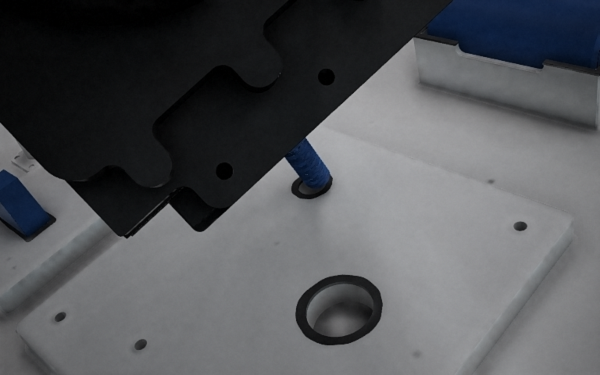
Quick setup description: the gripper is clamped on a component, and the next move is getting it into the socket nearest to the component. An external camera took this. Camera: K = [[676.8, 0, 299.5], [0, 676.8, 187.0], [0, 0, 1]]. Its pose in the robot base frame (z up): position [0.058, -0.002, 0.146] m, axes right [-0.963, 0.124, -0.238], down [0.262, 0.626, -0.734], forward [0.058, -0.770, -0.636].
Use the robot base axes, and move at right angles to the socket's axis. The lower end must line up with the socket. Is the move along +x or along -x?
+x
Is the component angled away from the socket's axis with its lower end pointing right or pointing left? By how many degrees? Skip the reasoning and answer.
Right, 14.5°
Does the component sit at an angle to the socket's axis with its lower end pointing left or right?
Right
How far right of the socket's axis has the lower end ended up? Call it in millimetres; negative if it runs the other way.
2
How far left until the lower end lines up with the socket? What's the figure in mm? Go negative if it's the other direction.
2
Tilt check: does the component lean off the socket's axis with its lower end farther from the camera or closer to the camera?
Farther
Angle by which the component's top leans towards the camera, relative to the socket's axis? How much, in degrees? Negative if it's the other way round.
7.9
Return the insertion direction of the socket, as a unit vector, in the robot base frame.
[0.00, 0.00, -1.00]
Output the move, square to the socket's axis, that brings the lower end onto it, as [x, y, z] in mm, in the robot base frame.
[2.3, -2.1, 0.0]
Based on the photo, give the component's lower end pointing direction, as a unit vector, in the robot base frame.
[-0.24, -0.14, -0.96]
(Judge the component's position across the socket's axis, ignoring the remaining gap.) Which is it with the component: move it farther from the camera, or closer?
Move it farther from the camera, 2 mm.
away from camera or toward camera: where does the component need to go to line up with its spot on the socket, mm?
away from camera, 2 mm
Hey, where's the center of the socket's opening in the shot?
(312, 184)
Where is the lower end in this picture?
(317, 178)
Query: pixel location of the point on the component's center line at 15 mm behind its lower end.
(295, 148)
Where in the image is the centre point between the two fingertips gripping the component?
(273, 128)
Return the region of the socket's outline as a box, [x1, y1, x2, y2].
[298, 175, 326, 194]
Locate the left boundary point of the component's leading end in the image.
(305, 184)
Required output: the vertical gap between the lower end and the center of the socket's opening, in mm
4 mm
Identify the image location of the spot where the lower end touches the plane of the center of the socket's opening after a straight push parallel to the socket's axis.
(320, 186)
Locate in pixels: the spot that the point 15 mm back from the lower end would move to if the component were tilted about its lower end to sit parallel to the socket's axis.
(306, 139)
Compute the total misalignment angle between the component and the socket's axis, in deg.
16.4°
